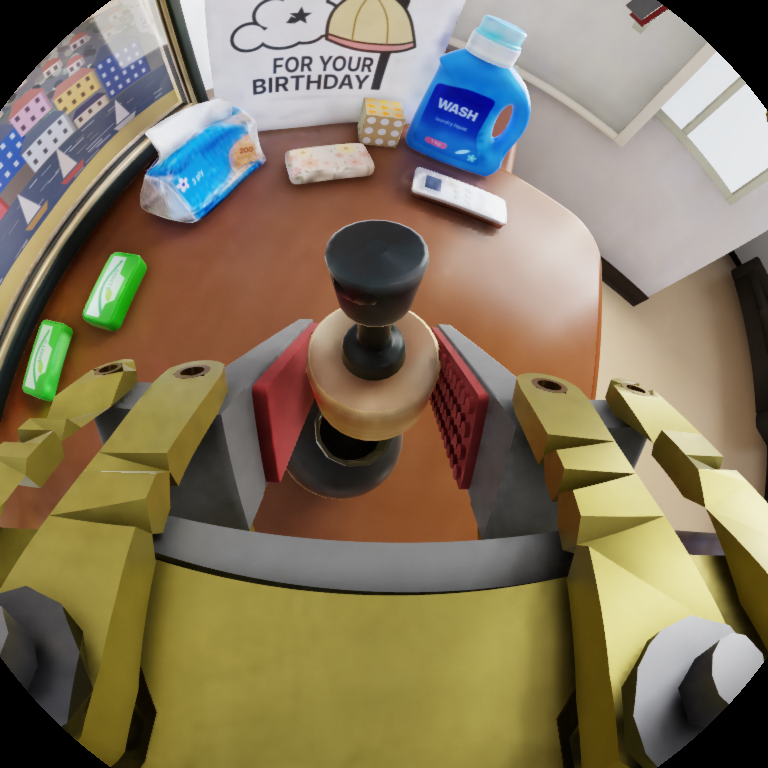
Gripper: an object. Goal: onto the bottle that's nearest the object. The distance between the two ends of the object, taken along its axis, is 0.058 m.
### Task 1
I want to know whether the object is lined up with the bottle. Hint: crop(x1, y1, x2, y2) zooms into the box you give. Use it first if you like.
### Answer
crop(240, 190, 570, 520)
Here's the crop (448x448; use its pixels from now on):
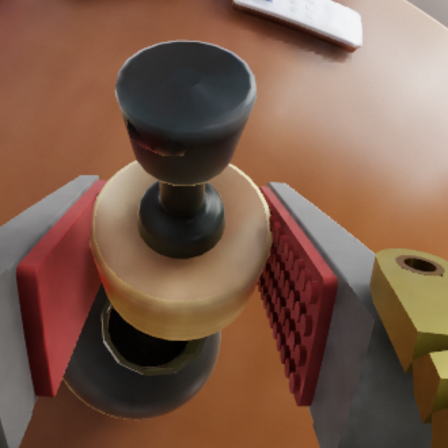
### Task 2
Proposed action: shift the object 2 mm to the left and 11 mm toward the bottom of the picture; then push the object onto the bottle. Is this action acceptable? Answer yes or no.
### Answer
No. Swing the object's back end 10° to the right and 14° toward the bottom of the picture, pivoting on its leading end. Then make that move, and push it straight on.
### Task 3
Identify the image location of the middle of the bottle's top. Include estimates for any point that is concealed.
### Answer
(156, 321)
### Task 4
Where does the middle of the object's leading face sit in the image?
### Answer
(179, 267)
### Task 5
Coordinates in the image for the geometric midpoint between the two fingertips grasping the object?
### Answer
(181, 225)
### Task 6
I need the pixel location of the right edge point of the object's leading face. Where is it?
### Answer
(255, 265)
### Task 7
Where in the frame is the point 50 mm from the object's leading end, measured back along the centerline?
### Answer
(184, 118)
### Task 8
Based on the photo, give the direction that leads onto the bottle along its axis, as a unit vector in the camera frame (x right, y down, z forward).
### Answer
[-0.22, 0.21, 0.95]
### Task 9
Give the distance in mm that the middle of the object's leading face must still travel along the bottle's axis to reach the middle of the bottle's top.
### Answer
Unclear when looking along the axis: about 13 to 27 mm. A side view would help.
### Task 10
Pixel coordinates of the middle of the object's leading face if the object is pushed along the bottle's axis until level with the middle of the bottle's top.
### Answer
(164, 284)
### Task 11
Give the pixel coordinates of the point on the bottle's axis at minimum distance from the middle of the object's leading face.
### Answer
(169, 313)
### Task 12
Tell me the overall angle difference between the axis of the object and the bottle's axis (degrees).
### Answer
17°
